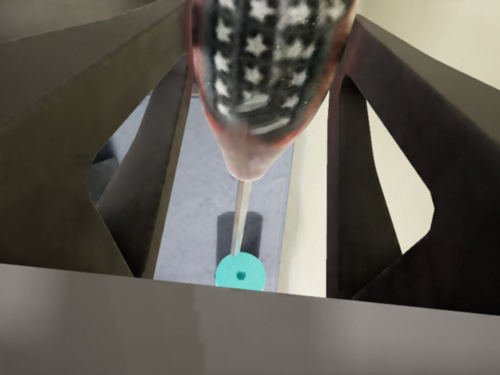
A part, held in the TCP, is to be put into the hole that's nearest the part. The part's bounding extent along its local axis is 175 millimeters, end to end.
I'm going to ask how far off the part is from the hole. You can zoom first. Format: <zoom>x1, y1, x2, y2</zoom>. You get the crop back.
<zoom>180, 190, 280, 290</zoom>
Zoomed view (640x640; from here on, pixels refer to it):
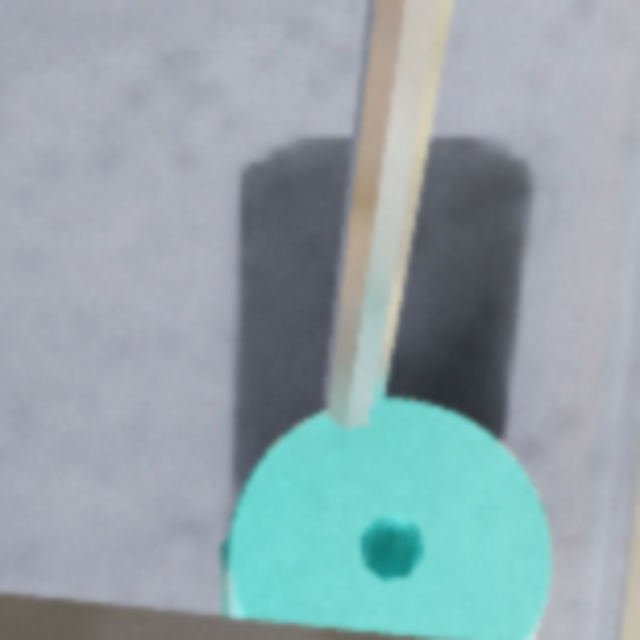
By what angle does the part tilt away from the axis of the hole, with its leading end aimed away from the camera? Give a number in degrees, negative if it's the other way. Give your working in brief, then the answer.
If it were straight, the part would be seen about 25° from end-on
It's seen about 21° from end-on
Its tail end leans 25 - 21 = 4° towards the camera, so its leading end points away from the camera
So: 4
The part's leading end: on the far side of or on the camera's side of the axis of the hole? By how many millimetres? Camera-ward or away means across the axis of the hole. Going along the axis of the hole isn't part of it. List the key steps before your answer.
Leading end at (352, 405), hole at (391, 547)
Gap along the axis ≈ 26.8 mm
Pushed straight in, it lands at (338, 523)
Its miss has a component of 15.9 px away from the camera
Scale that way ≈ 9.92 px/mm
Offset = 15.9 / 9.92 = 1.6 mm
So: 1.6 mm to the far side
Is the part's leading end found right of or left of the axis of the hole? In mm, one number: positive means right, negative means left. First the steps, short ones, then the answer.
Leading end at (352, 405), hole at (391, 547)
Gap along the axis ≈ 26.8 mm
Pushed straight in, it lands at (338, 523)
Its miss has a component of 56.3 px left
Scale that way ≈ 10.33 px/mm
Offset = 56.3 / 10.33 = 5.5 mm
So: -5.5
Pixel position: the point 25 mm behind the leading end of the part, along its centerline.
(369, 289)
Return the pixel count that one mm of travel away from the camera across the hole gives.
10.0
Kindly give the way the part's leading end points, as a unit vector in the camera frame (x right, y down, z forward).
[-0.09, 0.51, 0.85]
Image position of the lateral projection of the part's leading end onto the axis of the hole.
(411, 431)
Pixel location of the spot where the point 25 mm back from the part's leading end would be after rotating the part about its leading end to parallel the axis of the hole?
(368, 270)
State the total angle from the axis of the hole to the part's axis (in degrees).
4
